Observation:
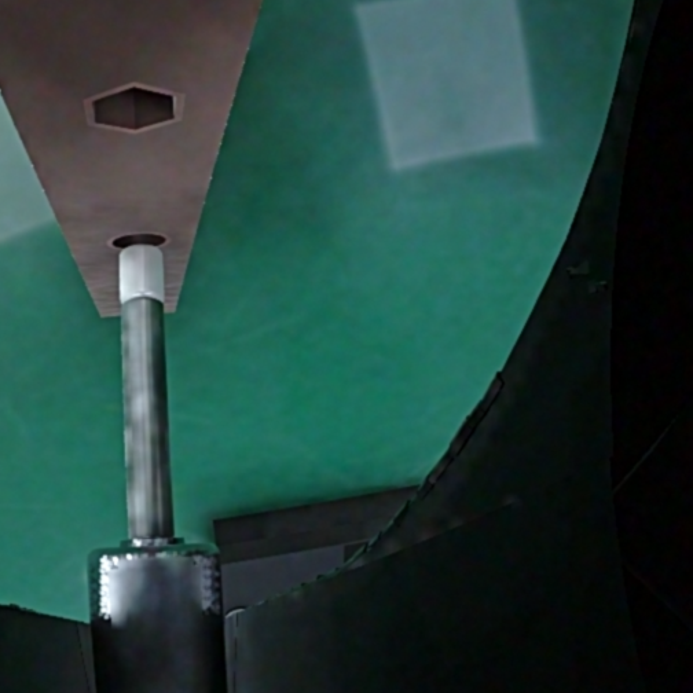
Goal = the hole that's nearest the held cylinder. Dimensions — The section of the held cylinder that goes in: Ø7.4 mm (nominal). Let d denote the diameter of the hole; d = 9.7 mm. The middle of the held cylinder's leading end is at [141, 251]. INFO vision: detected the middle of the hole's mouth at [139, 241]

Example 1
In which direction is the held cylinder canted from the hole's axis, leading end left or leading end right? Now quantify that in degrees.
2 deg right
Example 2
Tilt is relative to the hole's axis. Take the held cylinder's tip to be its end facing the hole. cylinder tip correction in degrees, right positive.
-2
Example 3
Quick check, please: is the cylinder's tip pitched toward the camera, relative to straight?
No
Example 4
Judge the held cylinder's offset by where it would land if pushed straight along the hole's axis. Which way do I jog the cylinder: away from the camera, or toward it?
away
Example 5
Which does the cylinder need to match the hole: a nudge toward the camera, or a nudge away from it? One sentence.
It needs a nudge away from the camera.
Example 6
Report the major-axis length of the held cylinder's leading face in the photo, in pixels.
42
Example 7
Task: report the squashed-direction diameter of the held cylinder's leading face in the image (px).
19
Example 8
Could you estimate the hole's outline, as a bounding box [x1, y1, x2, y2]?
[112, 233, 165, 249]
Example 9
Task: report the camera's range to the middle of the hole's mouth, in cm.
11.3 cm
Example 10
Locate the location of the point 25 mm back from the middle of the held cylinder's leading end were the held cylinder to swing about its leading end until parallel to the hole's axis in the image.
[149, 394]
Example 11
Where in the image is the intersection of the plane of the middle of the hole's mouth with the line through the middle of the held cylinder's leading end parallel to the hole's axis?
[140, 236]
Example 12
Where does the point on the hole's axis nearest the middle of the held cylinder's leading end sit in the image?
[139, 256]
